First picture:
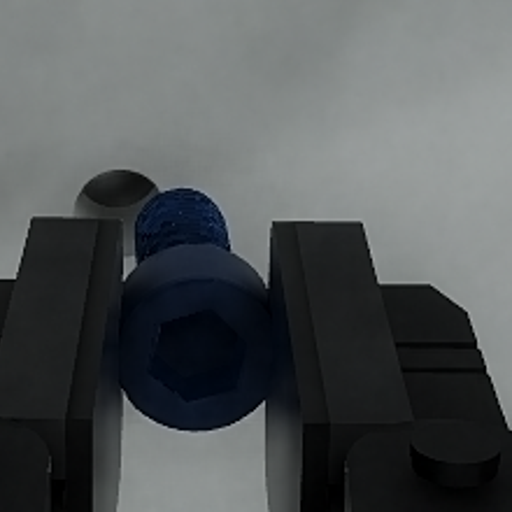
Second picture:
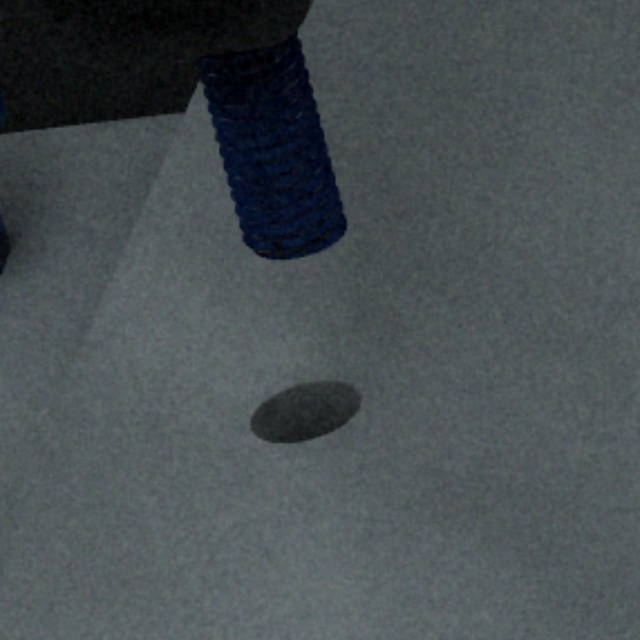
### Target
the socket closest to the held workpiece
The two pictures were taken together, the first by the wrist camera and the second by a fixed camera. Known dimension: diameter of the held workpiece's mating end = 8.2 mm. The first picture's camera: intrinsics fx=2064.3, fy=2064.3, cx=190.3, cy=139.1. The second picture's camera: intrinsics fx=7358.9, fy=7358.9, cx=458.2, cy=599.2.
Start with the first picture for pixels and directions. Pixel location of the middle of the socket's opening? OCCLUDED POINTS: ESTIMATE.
(119, 214)

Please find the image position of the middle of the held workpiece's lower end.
(180, 231)

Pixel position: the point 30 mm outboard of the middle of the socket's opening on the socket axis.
(128, 338)

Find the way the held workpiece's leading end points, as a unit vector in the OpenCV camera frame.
[-0.05, -0.30, 0.95]

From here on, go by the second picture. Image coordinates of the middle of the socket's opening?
(305, 410)

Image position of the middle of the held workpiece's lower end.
(296, 235)

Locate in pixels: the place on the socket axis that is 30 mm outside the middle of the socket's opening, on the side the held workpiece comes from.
(208, 82)

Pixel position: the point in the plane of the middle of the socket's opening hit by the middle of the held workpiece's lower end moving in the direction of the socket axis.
(355, 437)

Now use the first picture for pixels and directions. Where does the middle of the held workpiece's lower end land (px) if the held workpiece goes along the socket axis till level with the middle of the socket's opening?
(170, 163)

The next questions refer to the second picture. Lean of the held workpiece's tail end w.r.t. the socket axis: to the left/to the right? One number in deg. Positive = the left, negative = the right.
-1

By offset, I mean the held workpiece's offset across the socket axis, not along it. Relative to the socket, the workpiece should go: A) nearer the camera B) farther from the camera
B

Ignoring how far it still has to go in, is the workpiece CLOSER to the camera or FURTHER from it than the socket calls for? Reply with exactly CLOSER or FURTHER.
CLOSER
